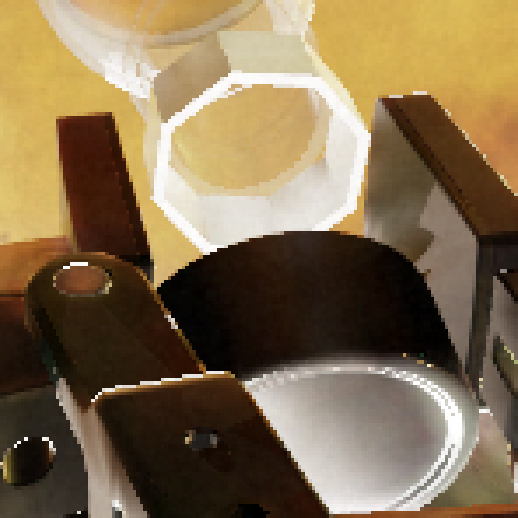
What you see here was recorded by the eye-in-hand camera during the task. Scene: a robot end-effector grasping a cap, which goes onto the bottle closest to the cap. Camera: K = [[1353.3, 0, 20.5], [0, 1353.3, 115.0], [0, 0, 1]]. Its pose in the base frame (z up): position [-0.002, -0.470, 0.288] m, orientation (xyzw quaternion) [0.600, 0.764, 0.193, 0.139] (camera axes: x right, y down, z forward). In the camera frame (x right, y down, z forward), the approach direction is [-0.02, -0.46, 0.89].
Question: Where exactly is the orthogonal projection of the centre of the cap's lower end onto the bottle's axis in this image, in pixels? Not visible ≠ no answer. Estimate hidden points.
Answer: [316, 325]
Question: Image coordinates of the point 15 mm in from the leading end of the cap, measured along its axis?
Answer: [307, 445]
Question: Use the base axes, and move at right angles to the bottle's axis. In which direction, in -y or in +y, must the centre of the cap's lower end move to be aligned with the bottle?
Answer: +y
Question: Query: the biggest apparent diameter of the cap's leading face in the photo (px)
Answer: 314 px
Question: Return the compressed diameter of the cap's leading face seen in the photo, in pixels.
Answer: 192 px
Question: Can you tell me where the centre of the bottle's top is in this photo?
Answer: [260, 167]
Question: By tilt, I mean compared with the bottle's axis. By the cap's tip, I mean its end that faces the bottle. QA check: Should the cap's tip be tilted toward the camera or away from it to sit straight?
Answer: The tip should be tilted 15° away from the camera.
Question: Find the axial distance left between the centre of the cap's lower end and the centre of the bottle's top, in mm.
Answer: 35.9 mm
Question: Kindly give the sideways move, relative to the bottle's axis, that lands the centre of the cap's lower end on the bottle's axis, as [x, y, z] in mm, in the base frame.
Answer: [-2.1, 4.2, 0.0]
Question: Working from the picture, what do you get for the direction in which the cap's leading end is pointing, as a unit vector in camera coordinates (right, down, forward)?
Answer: [-0.08, -0.66, 0.74]
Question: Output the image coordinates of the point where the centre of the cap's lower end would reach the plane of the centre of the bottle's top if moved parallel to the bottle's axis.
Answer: [226, 174]
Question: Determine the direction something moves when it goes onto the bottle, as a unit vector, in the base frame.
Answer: [0.00, 0.00, -1.00]
